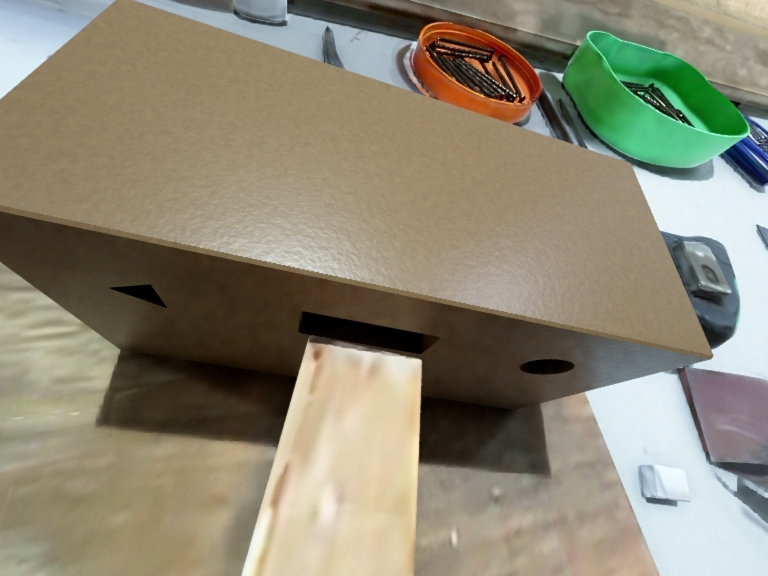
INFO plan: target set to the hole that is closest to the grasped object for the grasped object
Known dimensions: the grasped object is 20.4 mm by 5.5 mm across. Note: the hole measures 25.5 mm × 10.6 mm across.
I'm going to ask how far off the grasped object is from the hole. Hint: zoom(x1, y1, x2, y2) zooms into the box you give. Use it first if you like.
zoom(190, 256, 510, 576)
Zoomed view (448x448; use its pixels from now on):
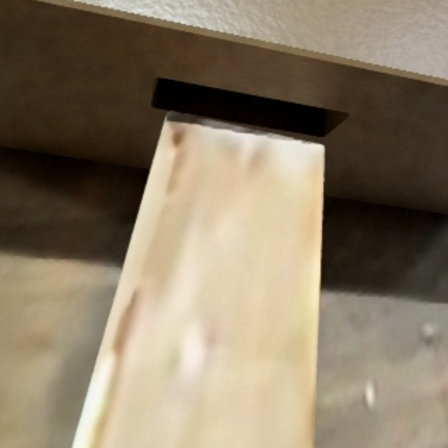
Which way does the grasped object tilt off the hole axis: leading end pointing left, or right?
right
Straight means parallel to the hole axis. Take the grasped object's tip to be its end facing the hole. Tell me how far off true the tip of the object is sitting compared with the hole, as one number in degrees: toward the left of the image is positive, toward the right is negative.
-2°
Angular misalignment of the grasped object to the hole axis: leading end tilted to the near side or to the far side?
far side
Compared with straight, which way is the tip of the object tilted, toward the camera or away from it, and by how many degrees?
Away from the camera, 8°
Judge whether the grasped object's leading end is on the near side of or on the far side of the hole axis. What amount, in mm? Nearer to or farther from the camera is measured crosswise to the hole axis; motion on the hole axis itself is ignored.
near side, 0.5 mm
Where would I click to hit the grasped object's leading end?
(244, 136)
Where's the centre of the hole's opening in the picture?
(248, 110)
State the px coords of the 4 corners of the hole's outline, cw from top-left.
(154, 76), (352, 113), (323, 137), (150, 107)
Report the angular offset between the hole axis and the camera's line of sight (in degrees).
68°
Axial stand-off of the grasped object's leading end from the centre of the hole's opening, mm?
3.8 mm
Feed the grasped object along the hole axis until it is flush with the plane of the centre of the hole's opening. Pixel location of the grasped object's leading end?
(247, 108)
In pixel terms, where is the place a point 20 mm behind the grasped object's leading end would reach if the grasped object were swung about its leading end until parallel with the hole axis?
(222, 314)
